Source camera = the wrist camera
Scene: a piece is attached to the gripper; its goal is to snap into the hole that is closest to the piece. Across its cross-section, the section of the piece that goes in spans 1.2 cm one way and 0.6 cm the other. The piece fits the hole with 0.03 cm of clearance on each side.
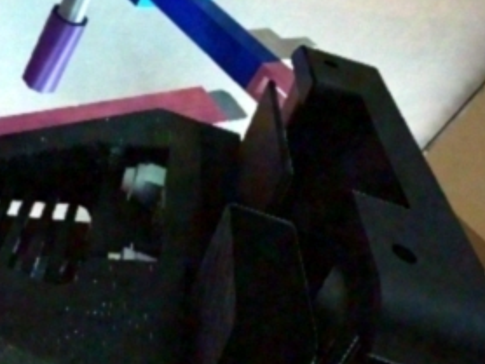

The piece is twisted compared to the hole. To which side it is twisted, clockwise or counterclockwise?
Clockwise

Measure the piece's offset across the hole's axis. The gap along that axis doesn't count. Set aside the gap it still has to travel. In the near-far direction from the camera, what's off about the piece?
It's too far from the camera.

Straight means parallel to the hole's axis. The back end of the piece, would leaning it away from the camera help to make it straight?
No
